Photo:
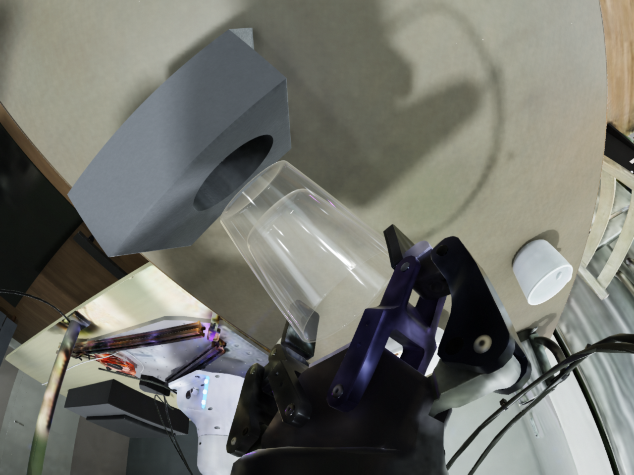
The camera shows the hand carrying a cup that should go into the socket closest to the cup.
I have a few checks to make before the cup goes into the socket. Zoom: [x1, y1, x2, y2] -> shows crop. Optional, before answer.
[140, 100, 440, 400]
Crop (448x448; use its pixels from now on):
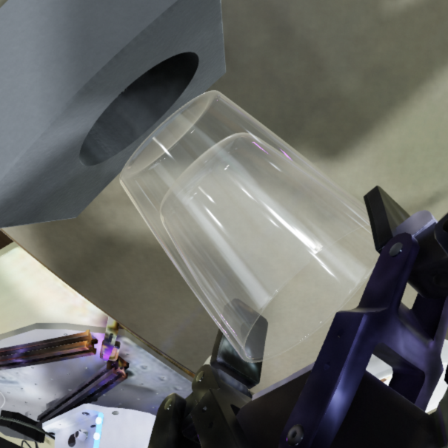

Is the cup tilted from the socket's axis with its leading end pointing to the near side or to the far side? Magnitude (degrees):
near side, 1°

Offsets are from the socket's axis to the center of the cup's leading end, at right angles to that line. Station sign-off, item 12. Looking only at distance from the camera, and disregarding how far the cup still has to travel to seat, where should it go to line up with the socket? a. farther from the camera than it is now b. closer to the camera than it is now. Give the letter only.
b

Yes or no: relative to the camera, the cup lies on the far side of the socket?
Yes

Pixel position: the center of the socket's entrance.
(140, 110)

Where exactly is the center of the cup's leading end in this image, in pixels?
(168, 135)

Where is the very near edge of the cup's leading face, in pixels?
(158, 125)

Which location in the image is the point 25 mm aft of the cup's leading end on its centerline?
(213, 184)

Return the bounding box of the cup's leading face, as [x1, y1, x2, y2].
[117, 88, 217, 182]

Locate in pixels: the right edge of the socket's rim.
(198, 58)

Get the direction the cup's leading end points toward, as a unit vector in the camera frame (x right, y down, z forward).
[-0.68, -0.73, -0.07]

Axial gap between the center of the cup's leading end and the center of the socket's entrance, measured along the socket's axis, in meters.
0.0134 m

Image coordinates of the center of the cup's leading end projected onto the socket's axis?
(164, 136)

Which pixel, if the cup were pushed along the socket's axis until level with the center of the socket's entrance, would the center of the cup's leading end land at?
(144, 111)
